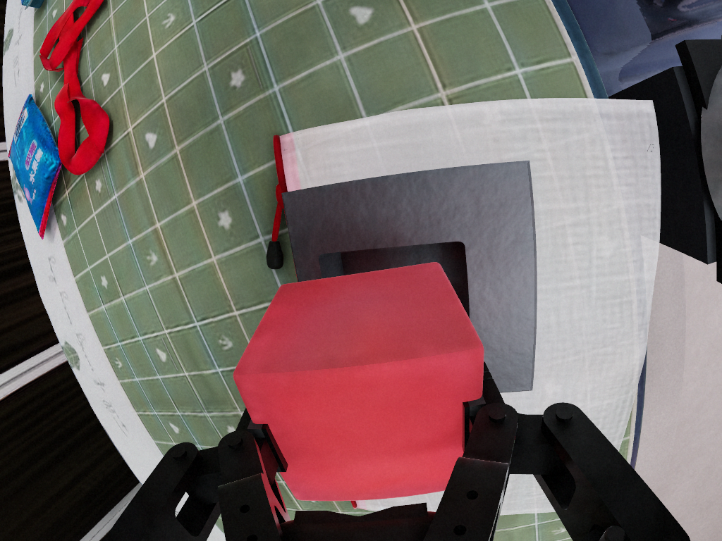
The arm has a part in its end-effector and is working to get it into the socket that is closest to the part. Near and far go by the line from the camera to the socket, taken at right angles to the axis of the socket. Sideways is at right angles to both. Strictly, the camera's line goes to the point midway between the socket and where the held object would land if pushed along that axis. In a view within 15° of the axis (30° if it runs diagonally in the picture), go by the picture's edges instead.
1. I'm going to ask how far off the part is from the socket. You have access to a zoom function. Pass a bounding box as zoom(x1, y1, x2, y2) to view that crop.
zoom(220, 140, 580, 500)
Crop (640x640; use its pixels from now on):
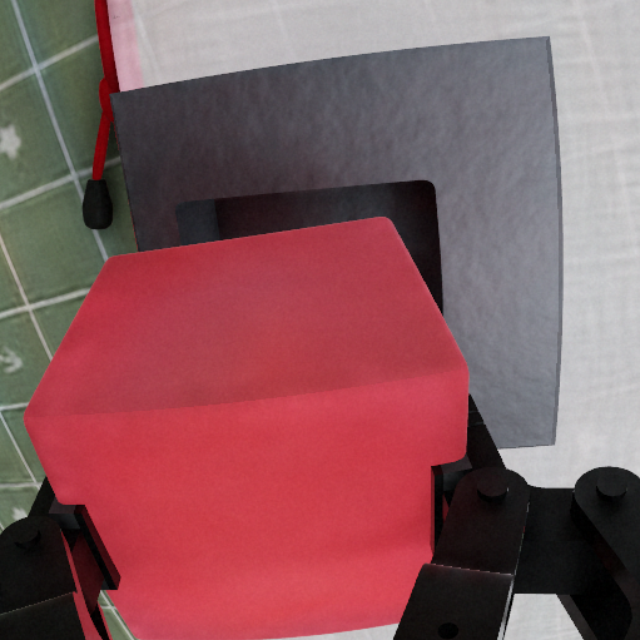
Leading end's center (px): (266, 352)
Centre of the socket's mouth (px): (313, 313)
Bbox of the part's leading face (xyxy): [105, 213, 402, 458]
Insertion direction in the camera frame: [0.26, -0.27, 0.93]
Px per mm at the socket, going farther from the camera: 3.0
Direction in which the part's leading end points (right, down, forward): [0.02, -0.38, 0.93]

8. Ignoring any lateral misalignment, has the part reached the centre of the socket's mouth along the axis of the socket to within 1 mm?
No
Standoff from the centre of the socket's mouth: 2.6 cm
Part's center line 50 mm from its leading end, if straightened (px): (205, 460)
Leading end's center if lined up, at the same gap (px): (297, 351)
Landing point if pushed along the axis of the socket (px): (286, 315)

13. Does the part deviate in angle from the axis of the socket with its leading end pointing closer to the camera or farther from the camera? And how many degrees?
0°

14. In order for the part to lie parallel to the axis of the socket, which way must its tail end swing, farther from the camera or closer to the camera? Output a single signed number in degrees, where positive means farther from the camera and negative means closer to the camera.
0

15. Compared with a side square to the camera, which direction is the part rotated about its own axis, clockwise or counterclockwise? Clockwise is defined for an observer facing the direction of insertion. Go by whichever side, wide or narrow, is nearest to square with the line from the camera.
Counterclockwise

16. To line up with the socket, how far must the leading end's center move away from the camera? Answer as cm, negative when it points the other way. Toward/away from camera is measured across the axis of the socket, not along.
-0.5

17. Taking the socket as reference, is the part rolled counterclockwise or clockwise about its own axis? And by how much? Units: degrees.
0°

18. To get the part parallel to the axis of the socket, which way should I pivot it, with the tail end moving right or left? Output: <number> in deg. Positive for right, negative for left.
-15

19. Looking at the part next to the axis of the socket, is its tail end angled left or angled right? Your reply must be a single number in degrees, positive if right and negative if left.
+15
